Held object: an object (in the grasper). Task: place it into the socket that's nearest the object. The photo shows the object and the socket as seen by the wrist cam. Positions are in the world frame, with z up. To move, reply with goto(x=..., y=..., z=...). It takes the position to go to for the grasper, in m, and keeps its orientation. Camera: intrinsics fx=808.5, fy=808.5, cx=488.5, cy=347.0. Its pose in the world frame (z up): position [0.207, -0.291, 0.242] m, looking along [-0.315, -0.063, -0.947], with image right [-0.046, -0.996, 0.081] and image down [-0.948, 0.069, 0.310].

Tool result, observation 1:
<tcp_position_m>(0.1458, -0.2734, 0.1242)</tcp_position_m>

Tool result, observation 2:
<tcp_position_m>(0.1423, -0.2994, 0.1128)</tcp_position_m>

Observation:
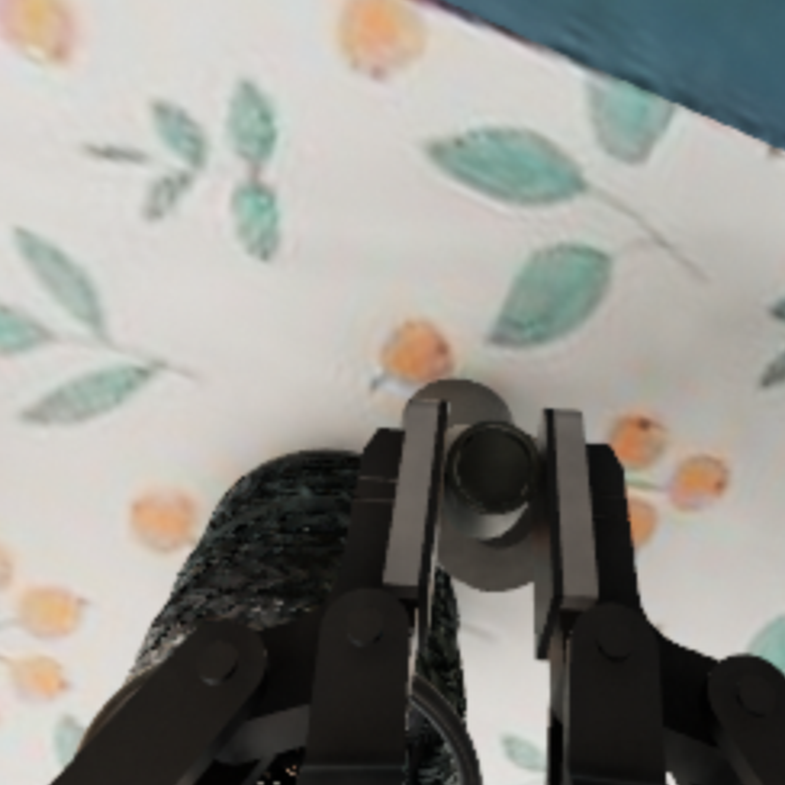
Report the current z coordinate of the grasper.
0.1128 m
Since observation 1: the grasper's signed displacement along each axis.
(-0.0035, -0.0260, -0.0114)
